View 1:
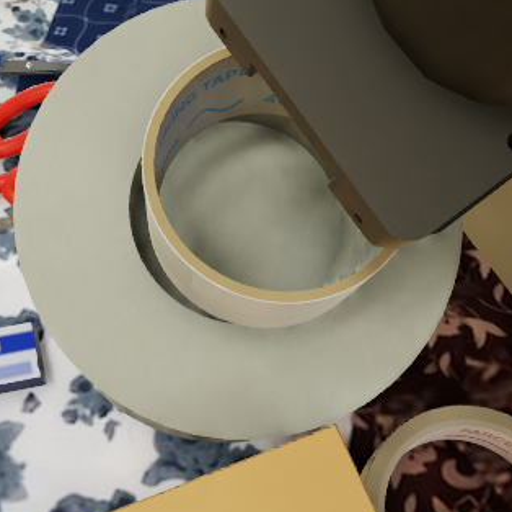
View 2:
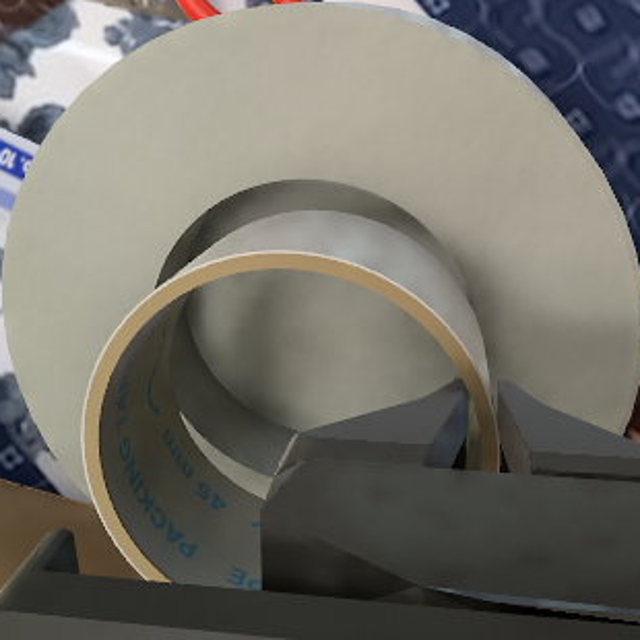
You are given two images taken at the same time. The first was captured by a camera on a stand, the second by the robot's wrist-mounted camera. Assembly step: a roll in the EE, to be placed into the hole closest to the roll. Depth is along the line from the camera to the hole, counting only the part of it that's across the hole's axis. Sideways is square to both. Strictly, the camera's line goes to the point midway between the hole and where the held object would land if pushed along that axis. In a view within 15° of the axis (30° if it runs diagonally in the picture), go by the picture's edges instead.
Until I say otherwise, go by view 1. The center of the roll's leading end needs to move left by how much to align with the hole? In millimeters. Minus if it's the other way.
7
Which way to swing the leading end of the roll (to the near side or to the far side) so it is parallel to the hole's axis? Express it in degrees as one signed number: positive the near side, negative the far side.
-4
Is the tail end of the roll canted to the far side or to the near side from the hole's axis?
far side
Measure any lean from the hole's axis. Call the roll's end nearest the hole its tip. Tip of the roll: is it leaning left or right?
Right.
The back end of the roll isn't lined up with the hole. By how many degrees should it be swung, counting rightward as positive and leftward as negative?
+4°
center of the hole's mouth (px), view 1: (245, 208)
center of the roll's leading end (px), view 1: (264, 212)
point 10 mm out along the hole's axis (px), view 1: (249, 201)
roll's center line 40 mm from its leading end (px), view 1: (280, 171)
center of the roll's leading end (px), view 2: (319, 373)
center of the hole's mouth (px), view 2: (312, 341)
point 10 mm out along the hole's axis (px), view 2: (304, 358)
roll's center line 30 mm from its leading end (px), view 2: (300, 424)
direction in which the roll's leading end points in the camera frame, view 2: [0.06, -0.21, 0.98]
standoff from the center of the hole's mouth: 6 mm
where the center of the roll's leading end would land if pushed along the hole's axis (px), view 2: (324, 362)
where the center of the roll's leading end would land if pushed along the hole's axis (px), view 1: (261, 216)
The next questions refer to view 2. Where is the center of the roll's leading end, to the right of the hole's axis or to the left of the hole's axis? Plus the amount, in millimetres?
right, 5 mm
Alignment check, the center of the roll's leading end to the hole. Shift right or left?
left
